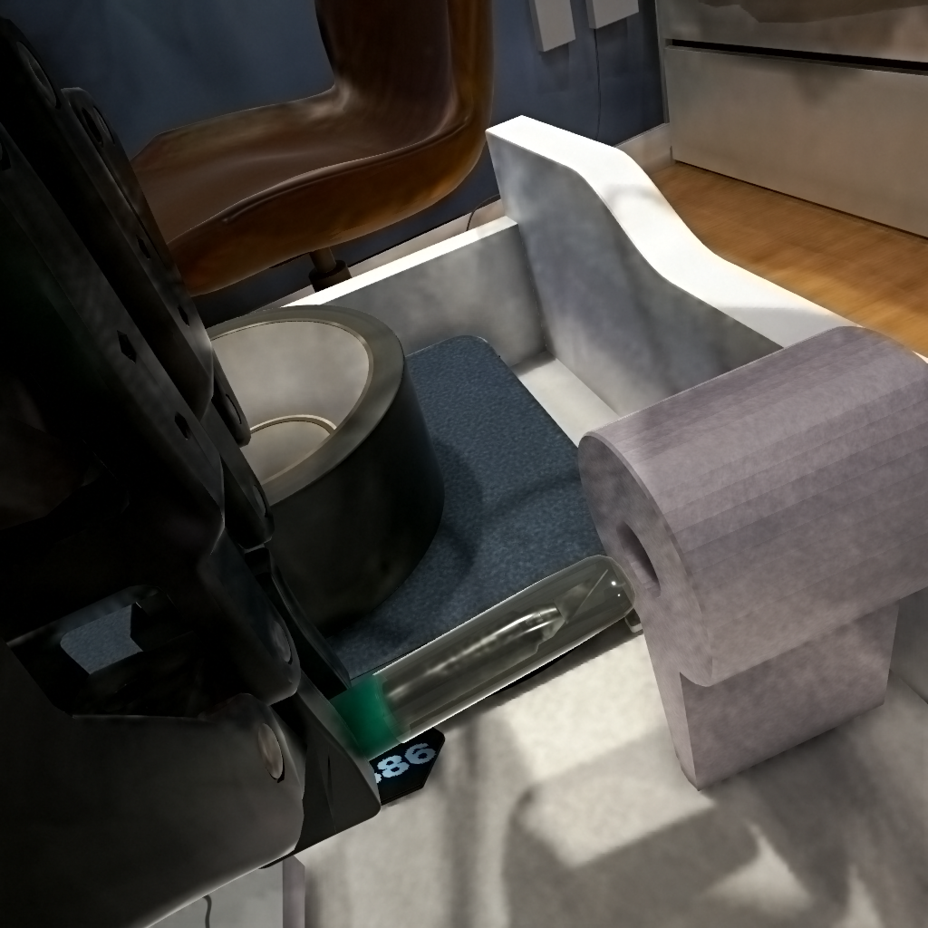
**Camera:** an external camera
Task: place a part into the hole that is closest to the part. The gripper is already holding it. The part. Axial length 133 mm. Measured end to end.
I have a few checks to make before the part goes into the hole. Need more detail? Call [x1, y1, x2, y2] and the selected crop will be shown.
[300, 330, 790, 820]
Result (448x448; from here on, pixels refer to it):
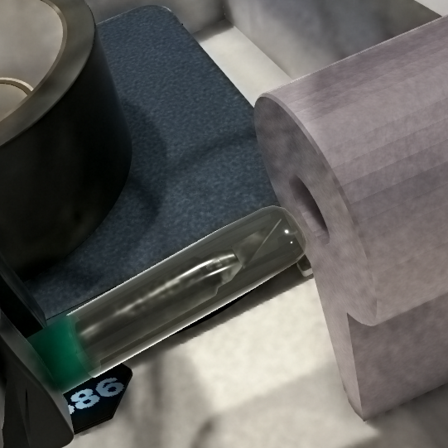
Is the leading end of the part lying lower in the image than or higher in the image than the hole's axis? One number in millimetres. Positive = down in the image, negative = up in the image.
1.8
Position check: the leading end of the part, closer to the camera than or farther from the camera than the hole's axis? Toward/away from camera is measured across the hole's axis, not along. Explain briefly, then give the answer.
Leading end at (297, 223), hole at (308, 208)
Gap along the axis ≈ 3.8 mm
Pushed straight in, it lands at (316, 215)
Its miss has a component of 4.4 px closer to the camera
Scale that way ≈ 1.29 px/mm
Offset = 4.4 / 1.29 = 3.4 mm
Answer: closer
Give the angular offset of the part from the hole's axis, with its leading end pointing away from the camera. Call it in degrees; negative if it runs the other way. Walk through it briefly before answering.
If it were straight, the part would be seen about 78° from end-on
It's seen about 84° from end-on
Its back end leans 84 - 78 = 6° farther from the camera, so its leading end points closer to the camera
Answer: -6
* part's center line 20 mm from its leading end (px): (202, 277)
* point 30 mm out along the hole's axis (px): (162, 272)
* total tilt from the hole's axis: 8 degrees
